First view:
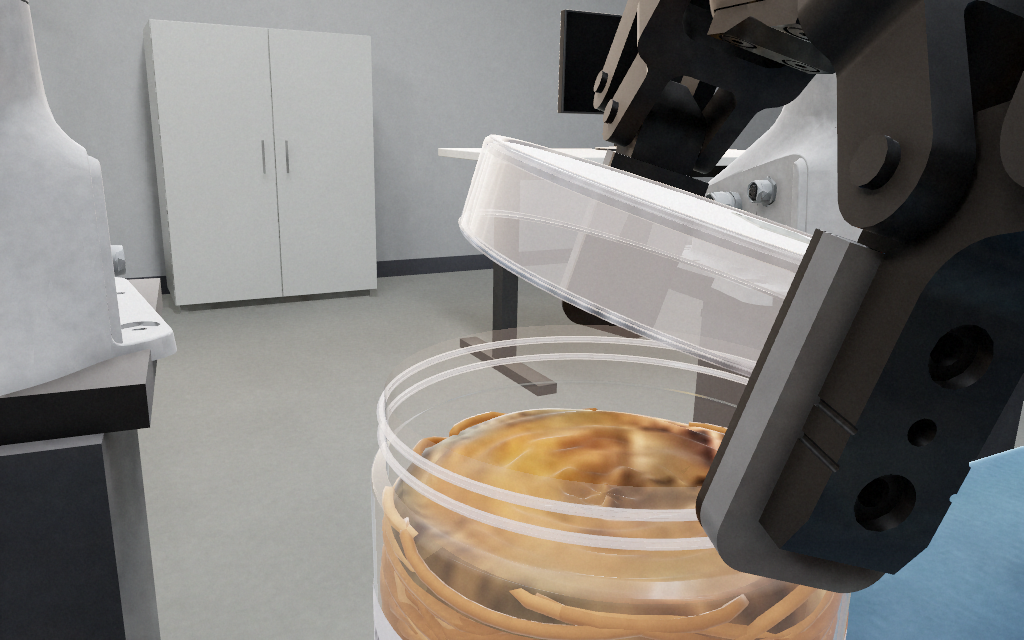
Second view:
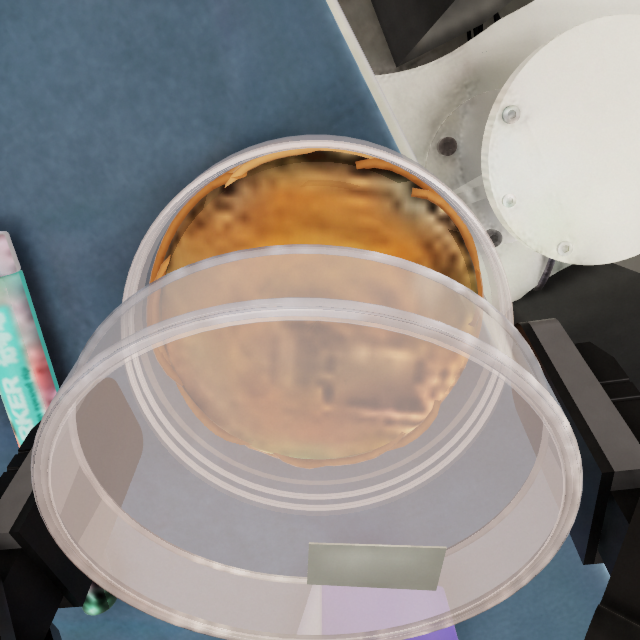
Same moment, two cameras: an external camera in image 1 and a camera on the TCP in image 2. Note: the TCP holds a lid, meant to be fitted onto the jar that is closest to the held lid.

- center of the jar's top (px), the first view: [611, 398]
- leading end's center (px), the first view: [699, 299]
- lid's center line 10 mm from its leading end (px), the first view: [722, 242]
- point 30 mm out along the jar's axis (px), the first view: [621, 225]
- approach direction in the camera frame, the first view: [-0.02, 0.97, 0.25]
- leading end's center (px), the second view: [309, 453]
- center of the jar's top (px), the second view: [317, 347]
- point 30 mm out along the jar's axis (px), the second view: [315, 419]
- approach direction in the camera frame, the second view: [0.00, -0.31, 0.95]
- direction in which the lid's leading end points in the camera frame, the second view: [0.01, -0.57, 0.82]
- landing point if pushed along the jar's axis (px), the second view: [311, 406]
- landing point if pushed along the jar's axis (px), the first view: [690, 403]
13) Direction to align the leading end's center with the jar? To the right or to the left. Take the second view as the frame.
right
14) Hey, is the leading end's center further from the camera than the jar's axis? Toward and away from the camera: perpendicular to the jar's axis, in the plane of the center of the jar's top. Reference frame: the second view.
yes
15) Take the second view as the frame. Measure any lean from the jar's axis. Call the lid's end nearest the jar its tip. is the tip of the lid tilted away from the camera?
no
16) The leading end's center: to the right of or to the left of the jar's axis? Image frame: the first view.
right
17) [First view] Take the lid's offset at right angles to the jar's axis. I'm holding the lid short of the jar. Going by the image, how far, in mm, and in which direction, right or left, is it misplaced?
13.3 mm, right
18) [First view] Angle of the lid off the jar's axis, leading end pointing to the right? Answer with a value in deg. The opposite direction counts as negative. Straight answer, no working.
-17
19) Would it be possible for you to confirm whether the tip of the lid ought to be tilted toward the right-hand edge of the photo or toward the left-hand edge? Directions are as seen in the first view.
It ought to be tilted toward the right-hand edge.
